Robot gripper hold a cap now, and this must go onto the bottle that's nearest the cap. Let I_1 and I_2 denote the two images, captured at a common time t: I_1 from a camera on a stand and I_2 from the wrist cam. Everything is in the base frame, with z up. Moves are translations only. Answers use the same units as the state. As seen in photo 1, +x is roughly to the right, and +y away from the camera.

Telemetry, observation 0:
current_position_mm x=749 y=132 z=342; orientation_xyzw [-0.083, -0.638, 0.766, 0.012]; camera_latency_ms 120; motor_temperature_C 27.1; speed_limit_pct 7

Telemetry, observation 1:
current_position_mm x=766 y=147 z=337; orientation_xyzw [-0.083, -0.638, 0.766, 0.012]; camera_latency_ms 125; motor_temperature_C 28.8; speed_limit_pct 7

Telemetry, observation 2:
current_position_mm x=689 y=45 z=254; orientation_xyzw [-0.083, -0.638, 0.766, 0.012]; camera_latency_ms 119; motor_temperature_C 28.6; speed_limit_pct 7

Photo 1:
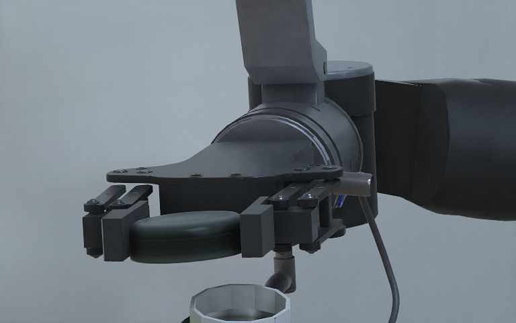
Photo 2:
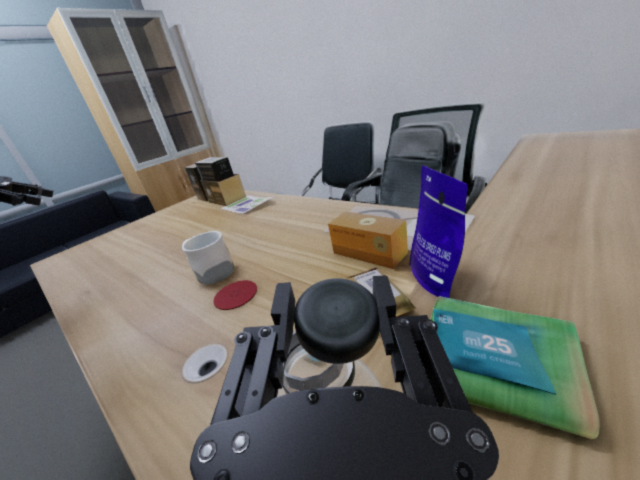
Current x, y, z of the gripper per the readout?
x=689 y=45 z=254
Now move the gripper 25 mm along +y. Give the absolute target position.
x=689 y=70 z=254
